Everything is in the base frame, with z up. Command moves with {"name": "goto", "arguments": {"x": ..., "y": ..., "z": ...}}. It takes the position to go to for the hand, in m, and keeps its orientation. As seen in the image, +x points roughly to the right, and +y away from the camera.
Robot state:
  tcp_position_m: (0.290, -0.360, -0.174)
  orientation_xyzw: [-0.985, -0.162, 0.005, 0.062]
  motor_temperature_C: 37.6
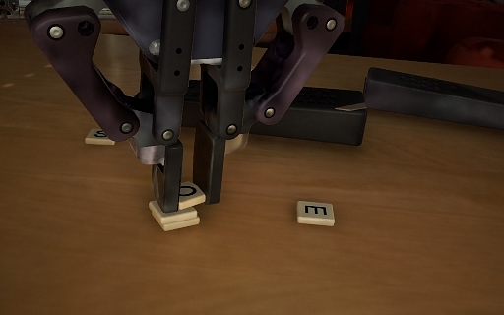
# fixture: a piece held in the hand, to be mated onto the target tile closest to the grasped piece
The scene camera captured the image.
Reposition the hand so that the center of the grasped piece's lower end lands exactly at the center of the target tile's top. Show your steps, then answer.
Now at (0.290, -0.360, -0.174)
Move by (-0.006, -0.004, -0.002)
x: 0.290 - 0.006 = 0.284
y: -0.360 - 0.004 = -0.364
z: -0.174 - 0.002 = -0.176
So: {"name": "goto", "arguments": {"x": 0.284, "y": -0.364, "z": -0.176}}
